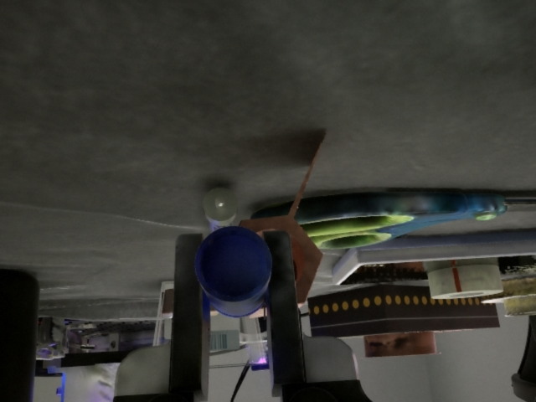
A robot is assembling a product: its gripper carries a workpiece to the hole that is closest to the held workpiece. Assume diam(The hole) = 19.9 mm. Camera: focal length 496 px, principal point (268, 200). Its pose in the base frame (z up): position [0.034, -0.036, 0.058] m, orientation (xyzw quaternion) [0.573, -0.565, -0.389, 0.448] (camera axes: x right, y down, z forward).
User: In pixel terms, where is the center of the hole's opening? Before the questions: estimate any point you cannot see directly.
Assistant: (272, 260)

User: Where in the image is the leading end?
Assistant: (237, 284)

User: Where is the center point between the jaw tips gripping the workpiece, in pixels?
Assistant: (234, 252)

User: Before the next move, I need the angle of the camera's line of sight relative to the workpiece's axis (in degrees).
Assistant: 8°

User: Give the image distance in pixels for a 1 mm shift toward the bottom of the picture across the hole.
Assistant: 3.3

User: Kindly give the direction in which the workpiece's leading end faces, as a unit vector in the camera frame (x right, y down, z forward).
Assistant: [-0.04, 0.31, 0.95]

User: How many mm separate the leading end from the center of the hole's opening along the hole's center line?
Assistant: Hard to tell when looking along the axis: roughly 0 to 16 mm. A side view would help.

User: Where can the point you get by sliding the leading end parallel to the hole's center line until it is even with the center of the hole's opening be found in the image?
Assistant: (237, 286)

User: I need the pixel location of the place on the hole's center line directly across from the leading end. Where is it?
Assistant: (273, 258)

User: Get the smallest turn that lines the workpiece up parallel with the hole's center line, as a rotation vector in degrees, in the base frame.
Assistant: [0, -1, -1]

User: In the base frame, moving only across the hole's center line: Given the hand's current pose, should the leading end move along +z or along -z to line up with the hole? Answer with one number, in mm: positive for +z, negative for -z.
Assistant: -7

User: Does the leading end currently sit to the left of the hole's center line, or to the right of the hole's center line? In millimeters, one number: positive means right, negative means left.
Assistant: -11

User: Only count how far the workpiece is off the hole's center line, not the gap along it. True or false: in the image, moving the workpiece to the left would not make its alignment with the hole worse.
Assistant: False

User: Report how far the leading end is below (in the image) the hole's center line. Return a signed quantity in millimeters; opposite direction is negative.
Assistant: +8

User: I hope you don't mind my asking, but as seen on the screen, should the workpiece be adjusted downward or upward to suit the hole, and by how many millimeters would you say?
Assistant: Upward, 8 mm

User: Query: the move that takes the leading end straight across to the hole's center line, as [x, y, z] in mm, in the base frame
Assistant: [0.0, -11.0, -7.2]
